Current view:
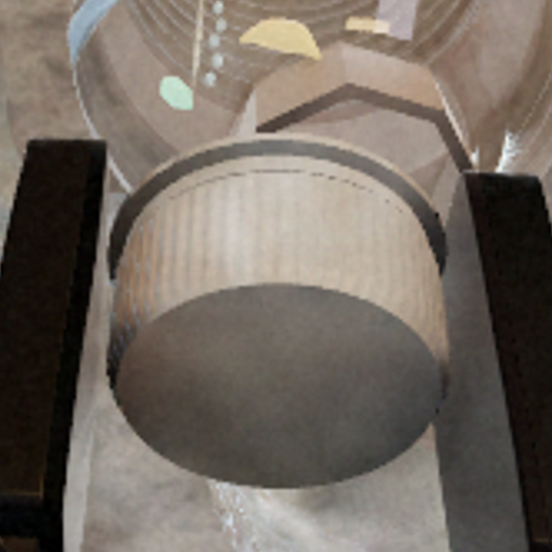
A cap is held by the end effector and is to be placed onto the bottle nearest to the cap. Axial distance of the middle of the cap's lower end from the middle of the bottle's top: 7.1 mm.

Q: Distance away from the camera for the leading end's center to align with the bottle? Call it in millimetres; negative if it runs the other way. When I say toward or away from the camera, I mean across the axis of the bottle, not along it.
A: -1.0
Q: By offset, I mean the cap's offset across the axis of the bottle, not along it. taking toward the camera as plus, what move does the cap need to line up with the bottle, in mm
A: +1.0 mm
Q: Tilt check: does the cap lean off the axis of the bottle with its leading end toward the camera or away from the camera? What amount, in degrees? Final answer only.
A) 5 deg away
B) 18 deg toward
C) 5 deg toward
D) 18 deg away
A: B
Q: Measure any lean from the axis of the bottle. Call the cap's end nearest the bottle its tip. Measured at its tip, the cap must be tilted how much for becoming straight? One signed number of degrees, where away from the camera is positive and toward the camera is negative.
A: +18°
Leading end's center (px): (275, 257)
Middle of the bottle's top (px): (355, 203)
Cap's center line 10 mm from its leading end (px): (276, 341)
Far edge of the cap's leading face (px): (294, 365)
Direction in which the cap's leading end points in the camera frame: [0.05, -0.65, 0.75]
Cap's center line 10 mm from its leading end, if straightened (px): (279, 312)
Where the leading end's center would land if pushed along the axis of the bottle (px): (273, 222)
